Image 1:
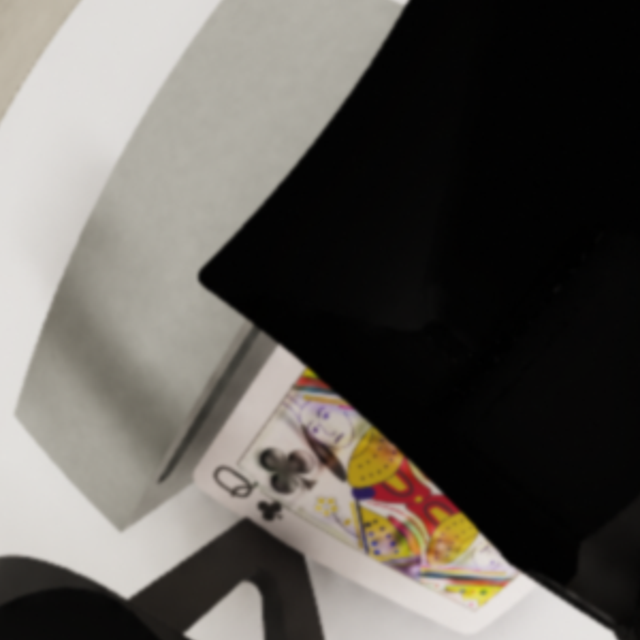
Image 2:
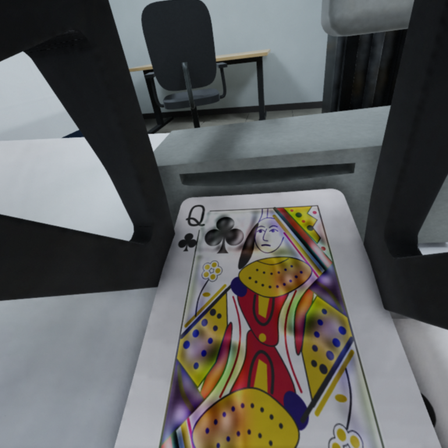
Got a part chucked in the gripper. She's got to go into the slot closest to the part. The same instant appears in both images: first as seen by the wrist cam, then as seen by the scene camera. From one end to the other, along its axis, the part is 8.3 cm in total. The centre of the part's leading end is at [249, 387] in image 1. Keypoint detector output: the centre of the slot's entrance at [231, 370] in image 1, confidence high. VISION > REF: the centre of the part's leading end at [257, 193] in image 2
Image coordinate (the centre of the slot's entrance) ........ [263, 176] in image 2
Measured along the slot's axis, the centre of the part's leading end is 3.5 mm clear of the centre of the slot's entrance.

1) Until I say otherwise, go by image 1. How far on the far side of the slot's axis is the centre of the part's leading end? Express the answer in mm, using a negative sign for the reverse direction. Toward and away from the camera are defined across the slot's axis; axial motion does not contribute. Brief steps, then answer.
Image 1: leading end at [249, 387], slot at [231, 370]
Image 2: leading end at [257, 193], slot at [263, 176]
Let g be the gap along the axis, d the offset away from image 1's camera, and s the offset downward in image 1
s ≈ 0.2 mm
In image 1 it looks 4.9 mm out along the axis: 0.96 g + 0.28 d = 4.9
In image 2 it looks 5.9 mm out along the axis: 0.51 g + 0.78 d - 0.37 s = 5.9
Solving: g = 3.5 mm, d = 5.3 mm
So: 5.3
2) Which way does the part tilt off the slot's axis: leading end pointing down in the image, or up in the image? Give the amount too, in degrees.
down, 5 degrees
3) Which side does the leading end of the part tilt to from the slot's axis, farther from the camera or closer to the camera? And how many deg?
closer, 13 degrees
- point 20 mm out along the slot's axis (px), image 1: [316, 438]
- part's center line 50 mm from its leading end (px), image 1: [448, 515]
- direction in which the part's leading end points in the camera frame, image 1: [-0.82, -0.57, -0.10]
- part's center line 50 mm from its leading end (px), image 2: [264, 392]
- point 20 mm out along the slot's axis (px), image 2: [266, 213]
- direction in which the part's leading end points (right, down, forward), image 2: [0.07, -0.68, 0.73]
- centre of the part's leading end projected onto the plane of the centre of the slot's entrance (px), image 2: [257, 188]
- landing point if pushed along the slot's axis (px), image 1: [236, 376]
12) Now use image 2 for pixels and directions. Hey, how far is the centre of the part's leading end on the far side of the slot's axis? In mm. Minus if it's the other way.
4.8
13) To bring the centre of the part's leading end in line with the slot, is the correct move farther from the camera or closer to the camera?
closer
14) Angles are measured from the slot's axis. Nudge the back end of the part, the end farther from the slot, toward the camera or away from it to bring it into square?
Toward the camera
